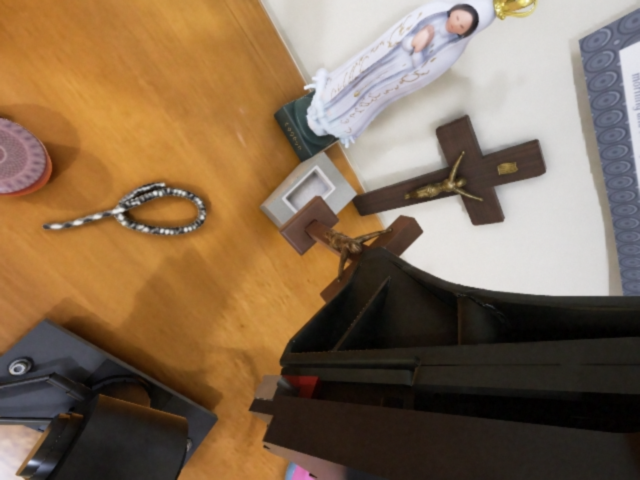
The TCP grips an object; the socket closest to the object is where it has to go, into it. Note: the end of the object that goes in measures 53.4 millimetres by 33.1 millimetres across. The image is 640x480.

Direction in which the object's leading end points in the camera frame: [-0.31, -0.18, 0.93]
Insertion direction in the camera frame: [-0.30, -0.19, 0.93]
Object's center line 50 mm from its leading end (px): (322, 232)
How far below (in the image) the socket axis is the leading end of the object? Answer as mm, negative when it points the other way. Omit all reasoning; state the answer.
28.5
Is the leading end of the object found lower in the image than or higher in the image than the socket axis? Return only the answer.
Lower
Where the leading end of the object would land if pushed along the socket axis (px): (290, 215)
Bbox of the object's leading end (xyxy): [276, 194, 335, 253]
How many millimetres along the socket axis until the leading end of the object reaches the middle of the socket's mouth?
Unclear at this size: roughly 58 to 94 mm. A closer look would help.
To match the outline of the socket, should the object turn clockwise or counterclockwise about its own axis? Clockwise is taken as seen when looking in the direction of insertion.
Counterclockwise
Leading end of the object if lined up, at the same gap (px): (330, 195)
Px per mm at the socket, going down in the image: 0.8
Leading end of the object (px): (307, 224)
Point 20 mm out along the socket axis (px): (313, 193)
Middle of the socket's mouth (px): (309, 193)
